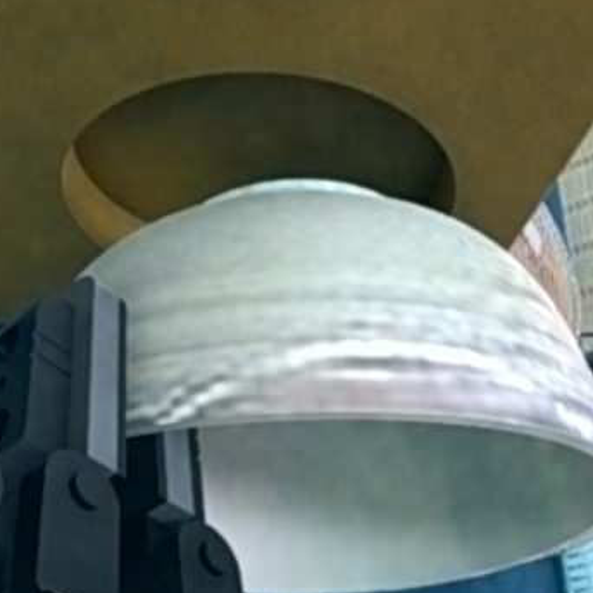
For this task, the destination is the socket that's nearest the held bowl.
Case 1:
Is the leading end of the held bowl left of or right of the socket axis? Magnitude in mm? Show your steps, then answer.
Leading end at (296, 247), socket at (258, 201)
Gap along the axis ≈ 12.2 mm
Pushed straight in, it lands at (296, 199)
Its miss has a component of 38.4 px right
Scale that way ≈ 4.68 px/mm
Offset = 38.4 / 4.68 = 8.2 mm
=> Right, 8.2 mm

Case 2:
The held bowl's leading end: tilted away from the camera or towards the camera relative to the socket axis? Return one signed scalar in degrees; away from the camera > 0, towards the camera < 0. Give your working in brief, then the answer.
Leading end at (296, 247)
50 mm back along its center line: (300, 479)
If it were straight, that would be at (290, 478)
The difference has a component of 1.1 px away from the camera
At about 1.75 px/mm, that's 1.1 / 1.75 = 0.6 mm
Its back end leans asin(0.6 / 50) = 1° that way, so its leading end points towards the camera
=> -1

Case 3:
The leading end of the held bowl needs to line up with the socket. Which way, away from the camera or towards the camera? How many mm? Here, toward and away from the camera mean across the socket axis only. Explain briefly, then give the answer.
Leading end at (296, 247), socket at (258, 201)
Gap along the axis ≈ 12.2 mm
Pushed straight in, it lands at (296, 199)
Its miss has a component of 3.3 px towards the camera
Scale that way ≈ 2.62 px/mm
Offset = 3.3 / 2.62 = 1.3 mm
=> Away, 1.3 mm
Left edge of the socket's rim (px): (63, 195)
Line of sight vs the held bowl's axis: 59°
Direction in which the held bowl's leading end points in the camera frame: [0.04, -0.79, 0.61]
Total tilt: 2°
